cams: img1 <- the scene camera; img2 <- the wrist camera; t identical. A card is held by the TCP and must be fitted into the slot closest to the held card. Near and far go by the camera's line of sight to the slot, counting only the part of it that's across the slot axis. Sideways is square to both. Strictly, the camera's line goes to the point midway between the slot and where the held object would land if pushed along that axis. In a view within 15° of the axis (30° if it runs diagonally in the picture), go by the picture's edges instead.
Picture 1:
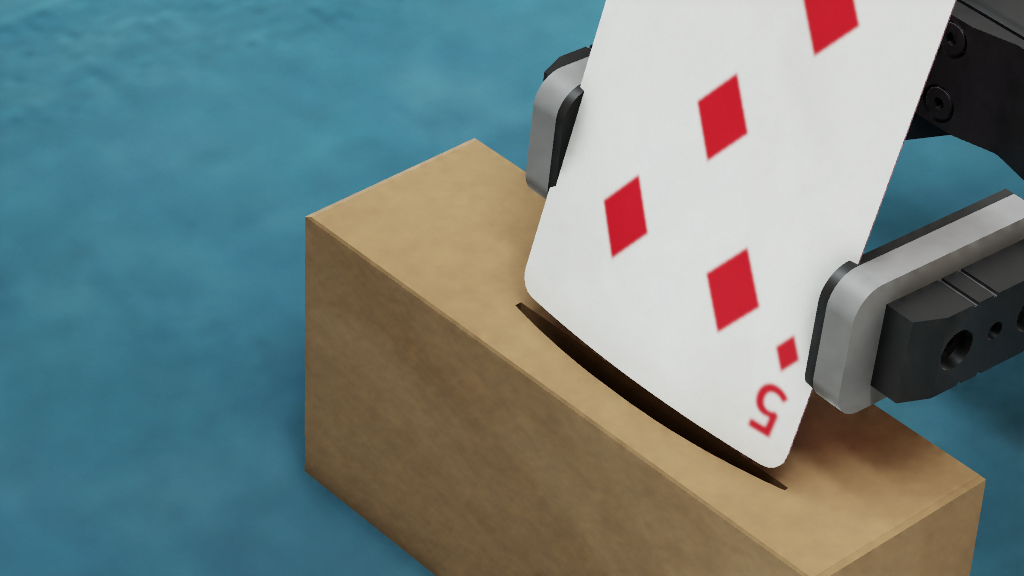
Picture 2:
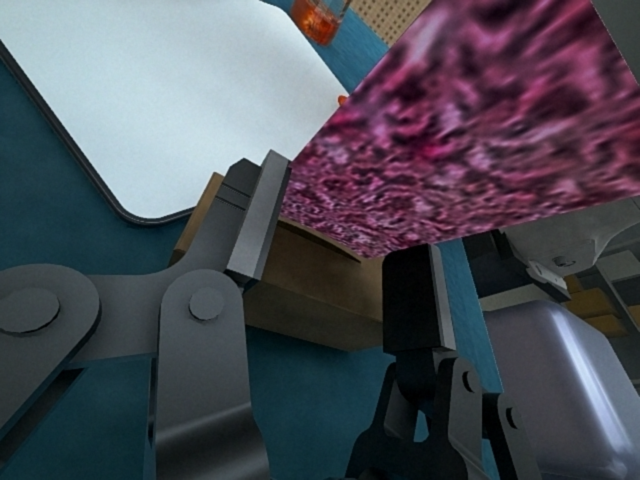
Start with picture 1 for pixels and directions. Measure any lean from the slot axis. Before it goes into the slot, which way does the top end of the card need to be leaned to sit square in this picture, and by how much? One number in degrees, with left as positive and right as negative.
12°

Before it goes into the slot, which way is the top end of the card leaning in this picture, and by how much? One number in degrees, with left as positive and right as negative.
-12°

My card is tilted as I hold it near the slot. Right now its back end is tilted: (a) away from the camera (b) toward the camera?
a

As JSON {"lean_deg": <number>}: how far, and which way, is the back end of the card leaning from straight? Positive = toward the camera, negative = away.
{"lean_deg": -11}
